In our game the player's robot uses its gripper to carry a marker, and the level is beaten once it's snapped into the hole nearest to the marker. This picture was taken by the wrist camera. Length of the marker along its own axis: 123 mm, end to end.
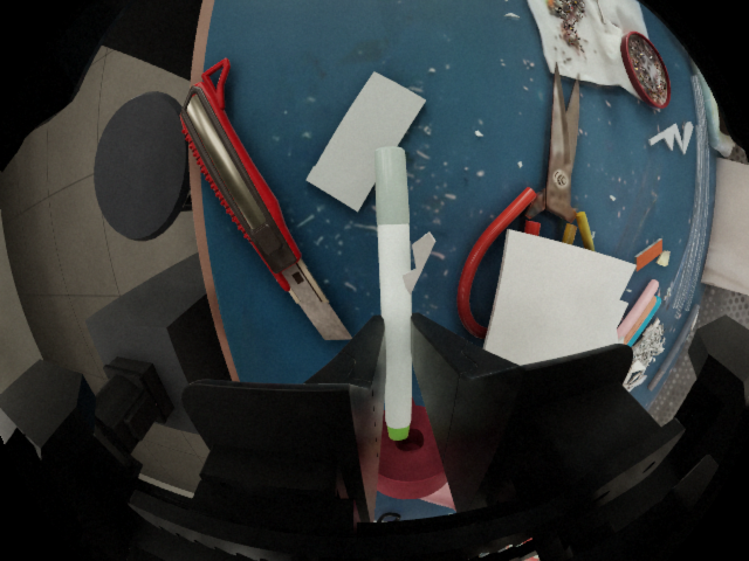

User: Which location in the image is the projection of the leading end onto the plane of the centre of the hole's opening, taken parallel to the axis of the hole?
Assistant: [398, 440]
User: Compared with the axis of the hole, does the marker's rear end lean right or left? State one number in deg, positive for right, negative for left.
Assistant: 0
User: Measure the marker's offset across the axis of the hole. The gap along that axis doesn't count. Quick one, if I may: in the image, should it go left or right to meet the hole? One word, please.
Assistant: right
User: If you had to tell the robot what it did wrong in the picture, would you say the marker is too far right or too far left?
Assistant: I'd say it's too far left.
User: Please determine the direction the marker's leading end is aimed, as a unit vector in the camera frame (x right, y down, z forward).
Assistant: [0.05, 0.97, 0.22]
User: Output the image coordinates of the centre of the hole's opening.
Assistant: [409, 439]
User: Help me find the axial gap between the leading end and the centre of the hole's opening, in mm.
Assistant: 4
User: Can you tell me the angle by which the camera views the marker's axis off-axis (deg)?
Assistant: 45
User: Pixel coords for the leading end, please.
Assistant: [398, 435]
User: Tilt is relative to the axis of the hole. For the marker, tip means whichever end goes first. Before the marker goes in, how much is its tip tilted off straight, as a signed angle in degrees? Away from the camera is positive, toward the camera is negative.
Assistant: -8°
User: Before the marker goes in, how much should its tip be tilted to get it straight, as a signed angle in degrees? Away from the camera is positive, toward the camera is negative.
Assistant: +8°
